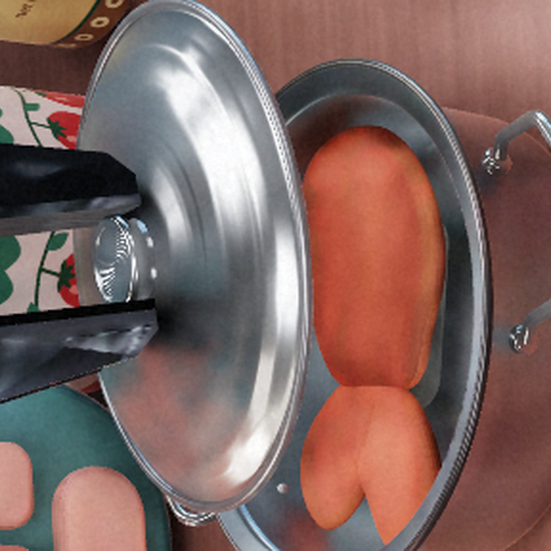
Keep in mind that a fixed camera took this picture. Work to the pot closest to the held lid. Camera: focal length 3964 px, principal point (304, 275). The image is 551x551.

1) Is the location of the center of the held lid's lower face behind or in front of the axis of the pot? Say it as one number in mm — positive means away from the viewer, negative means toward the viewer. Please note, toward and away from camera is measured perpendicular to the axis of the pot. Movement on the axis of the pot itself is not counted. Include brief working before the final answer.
Leading end at (197, 254), pot at (326, 328)
Gap along the axis ≈ 18.6 mm
Pushed straight on, it lands at (282, 262)
Its miss has a component of 49.5 px away from the viewer
Scale that way ≈ 2.98 px/mm
Offset = 49.5 / 2.98 = 16.6 mm
Answer: 16.6
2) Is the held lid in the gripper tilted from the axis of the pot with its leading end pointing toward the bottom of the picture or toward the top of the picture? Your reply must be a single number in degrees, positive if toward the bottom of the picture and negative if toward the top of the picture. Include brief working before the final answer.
Leading end at (197, 254)
10 mm back along its center line: (148, 259)
If it were straight, that would be at (150, 249)
The difference has a component of 9.4 px toward the bottom of the picture
At about 5.51 px/mm, that's 9.4 / 5.51 = 1.7 mm
Its back end leans asin(1.7 / 10) = 10° that way, so its leading end points toward the top of the picture
Answer: -10
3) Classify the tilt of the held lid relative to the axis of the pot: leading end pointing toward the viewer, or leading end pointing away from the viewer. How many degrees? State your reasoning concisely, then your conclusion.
Leading end at (197, 254)
10 mm back along its center line: (148, 259)
If it were straight, that would be at (150, 249)
The difference has a component of 2.4 px away from the viewer
At about 2.83 px/mm, that's 2.4 / 2.83 = 0.8 mm
Its back end leans asin(0.8 / 10) = 5° that way, so its leading end points toward the viewer
Answer: 5° toward
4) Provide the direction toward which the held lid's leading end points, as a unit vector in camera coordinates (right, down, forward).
[0.88, -0.09, 0.47]
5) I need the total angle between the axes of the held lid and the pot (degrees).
11
